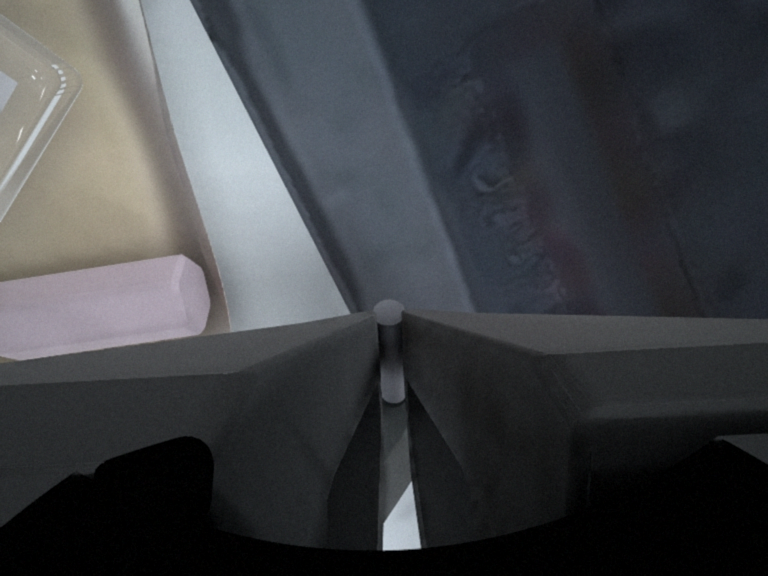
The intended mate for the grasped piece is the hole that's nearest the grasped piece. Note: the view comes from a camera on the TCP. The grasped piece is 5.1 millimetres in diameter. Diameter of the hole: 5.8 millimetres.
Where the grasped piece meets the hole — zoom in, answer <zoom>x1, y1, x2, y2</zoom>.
<zoom>270, 280, 460, 470</zoom>
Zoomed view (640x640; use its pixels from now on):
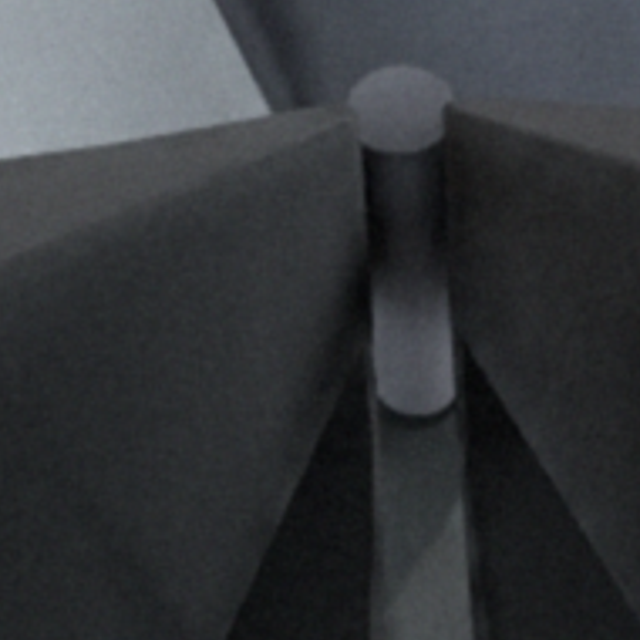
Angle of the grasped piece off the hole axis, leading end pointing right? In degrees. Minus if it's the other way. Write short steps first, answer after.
Leading end at (417, 375)
20 mm back along its center line: (404, 185)
If it were straight, that would be at (399, 190)
The difference has a component of 5.3 px right
At about 20.37 px/mm, that's 5.3 / 20.37 = 0.3 mm
Its back end leans asin(0.3 / 20) = 1° that way, so its leading end points left
Final answer: -1
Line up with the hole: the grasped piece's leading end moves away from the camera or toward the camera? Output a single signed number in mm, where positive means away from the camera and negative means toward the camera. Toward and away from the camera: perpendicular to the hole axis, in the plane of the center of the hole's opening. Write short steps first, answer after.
Leading end at (417, 375), hole at (413, 386)
Gap along the axis ≈ 4.8 mm
Pushed straight in, it lands at (421, 412)
Its miss has a component of 26.6 px toward the camera
Scale that way ≈ 15.36 px/mm
Offset = 26.6 / 15.36 = 1.7 mm
Final answer: +1.7
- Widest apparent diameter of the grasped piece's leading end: 90 px
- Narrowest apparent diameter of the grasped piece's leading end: 81 px
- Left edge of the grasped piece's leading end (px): (372, 379)
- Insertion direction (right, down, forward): [0.06, 0.60, 0.80]
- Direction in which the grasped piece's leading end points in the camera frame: [0.05, 0.61, 0.79]
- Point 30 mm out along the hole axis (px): (384, 102)
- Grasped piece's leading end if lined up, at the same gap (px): (410, 348)
